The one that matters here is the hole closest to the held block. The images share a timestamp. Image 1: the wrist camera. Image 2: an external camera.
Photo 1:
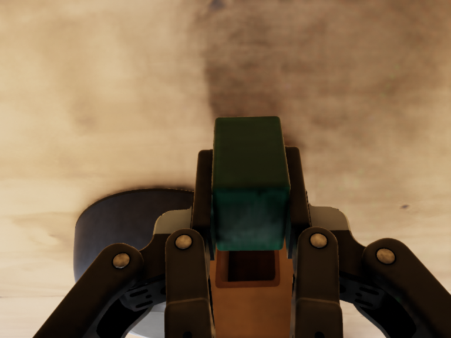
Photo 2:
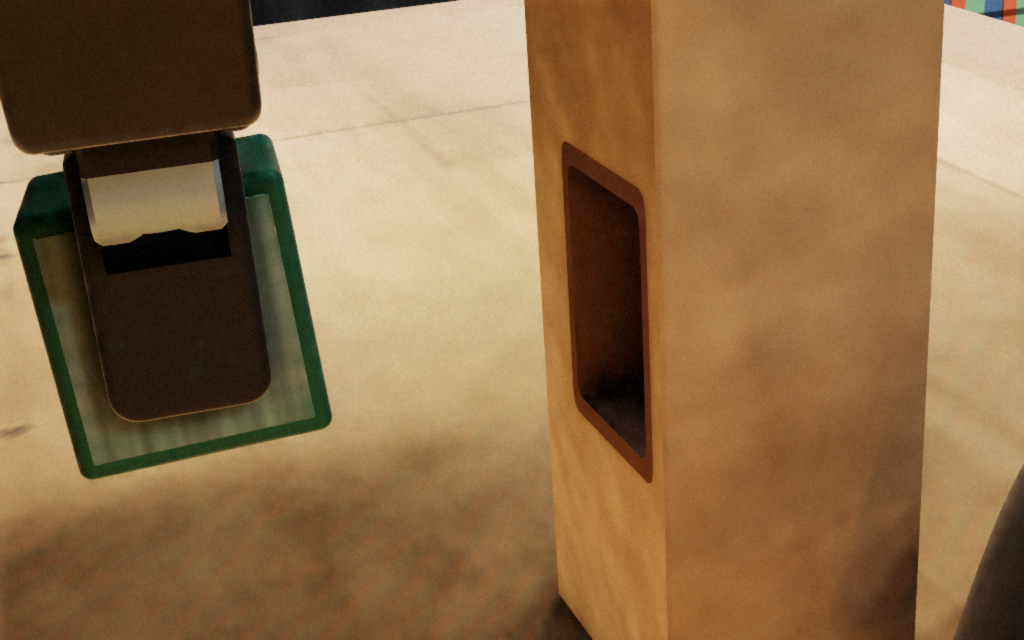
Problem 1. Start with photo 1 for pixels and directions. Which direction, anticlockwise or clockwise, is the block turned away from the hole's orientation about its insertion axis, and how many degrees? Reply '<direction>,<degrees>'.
anticlockwise,3
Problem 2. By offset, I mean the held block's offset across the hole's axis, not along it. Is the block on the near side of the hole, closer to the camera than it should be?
Yes
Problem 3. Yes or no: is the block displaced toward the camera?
Yes
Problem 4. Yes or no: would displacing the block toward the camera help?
No
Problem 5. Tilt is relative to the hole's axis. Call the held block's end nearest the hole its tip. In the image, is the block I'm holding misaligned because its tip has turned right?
No
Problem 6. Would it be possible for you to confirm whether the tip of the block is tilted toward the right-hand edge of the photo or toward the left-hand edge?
It is tilted toward the left-hand edge.
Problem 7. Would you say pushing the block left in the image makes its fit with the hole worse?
No
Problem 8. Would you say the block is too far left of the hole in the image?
No
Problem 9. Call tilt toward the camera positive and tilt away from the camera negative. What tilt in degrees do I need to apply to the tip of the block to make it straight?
-3°
